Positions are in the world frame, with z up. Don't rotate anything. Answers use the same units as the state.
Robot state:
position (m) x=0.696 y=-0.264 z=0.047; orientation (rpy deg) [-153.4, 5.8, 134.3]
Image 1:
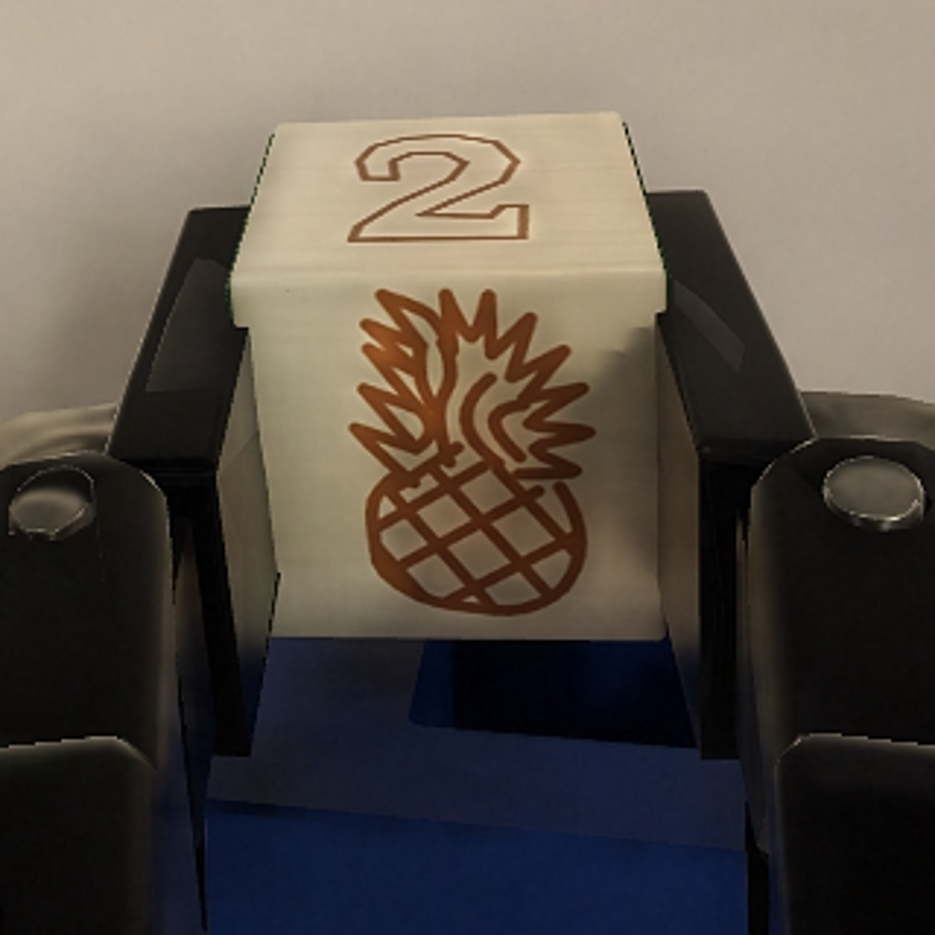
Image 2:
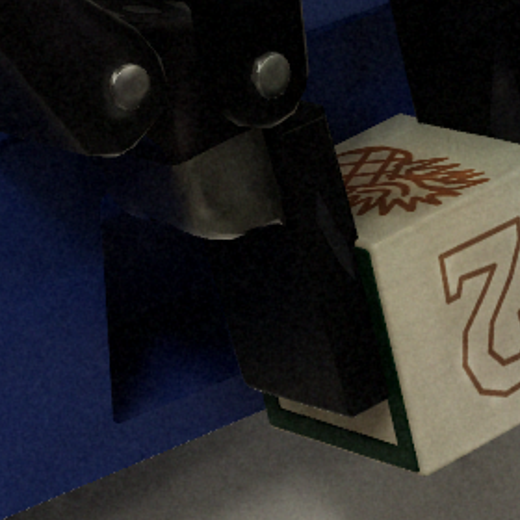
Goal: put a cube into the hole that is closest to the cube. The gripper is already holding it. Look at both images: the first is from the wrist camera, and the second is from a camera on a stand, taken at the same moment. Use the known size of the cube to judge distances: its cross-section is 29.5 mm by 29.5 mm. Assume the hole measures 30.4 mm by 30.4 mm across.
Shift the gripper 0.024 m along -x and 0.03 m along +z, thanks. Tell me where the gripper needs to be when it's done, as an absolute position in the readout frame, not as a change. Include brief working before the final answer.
Now at x=0.696 y=-0.264 z=0.047
Move by x=-0.024 y=0.000 z=0.030
x: 0.696 - 0.024 = 0.672
y: -0.264 + 0.000 = -0.264
z: 0.047 + 0.030 = 0.077
Final answer: x=0.672 y=-0.264 z=0.077
